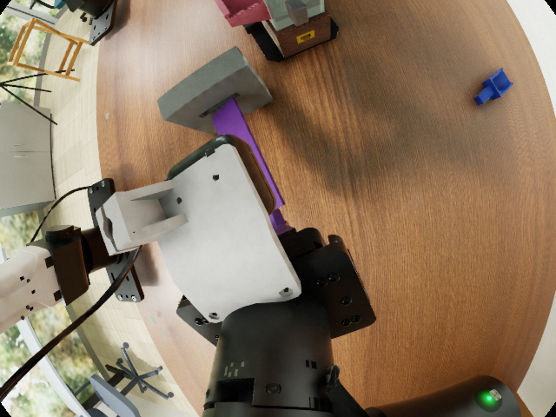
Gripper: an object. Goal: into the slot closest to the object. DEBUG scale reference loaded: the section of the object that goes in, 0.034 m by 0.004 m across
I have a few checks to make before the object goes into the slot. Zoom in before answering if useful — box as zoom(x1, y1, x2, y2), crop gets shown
zoom(190, 40, 290, 140)
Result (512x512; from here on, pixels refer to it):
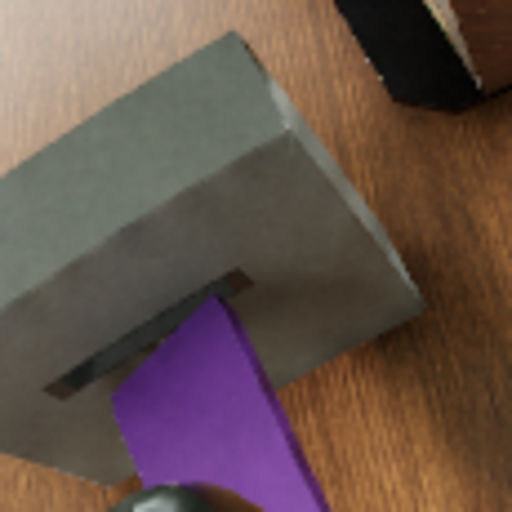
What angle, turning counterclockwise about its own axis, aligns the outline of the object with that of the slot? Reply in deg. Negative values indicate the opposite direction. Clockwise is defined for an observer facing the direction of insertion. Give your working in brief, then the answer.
Across its leading end, its midline runs from (114, 394) to (217, 292)
Matched to the slot, that would run from (97, 388) to (233, 300)
So it's rolled about 20° counterclockwise
=> -20
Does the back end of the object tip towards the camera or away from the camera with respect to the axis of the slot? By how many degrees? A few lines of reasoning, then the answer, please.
If it were straight, the object would be seen about 64° from end-on
It's seen about 57° from end-on
Its back end leans 64 - 57 = 7° towards the camera, so its leading end points away from the camera
=> 7 degrees towards
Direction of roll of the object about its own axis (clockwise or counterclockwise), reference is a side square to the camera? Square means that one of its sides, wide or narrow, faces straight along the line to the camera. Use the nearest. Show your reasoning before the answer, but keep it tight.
Across its leading end, its midline runs from (114, 394) to (217, 292)
Square to the camera, that would run from (88, 379) to (240, 311)
So it's rolled about 36° counterclockwise
=> Counterclockwise
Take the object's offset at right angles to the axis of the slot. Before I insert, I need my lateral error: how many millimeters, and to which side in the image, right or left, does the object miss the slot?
2.4 mm, right
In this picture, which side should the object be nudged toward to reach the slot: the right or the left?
It should be nudged toward the left.
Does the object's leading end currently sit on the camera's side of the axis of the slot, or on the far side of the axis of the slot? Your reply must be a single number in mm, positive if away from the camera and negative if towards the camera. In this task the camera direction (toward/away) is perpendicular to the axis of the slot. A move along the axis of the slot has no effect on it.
+0.1
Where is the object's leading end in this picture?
(163, 344)
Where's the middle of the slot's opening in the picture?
(146, 335)
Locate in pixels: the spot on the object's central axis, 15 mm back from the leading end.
(190, 403)
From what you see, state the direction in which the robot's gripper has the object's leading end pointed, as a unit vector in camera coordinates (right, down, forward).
[-0.42, -0.90, 0.08]
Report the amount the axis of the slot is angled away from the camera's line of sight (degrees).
63
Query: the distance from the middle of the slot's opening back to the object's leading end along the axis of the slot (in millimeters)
3.5
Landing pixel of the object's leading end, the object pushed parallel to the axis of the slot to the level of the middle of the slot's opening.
(157, 330)
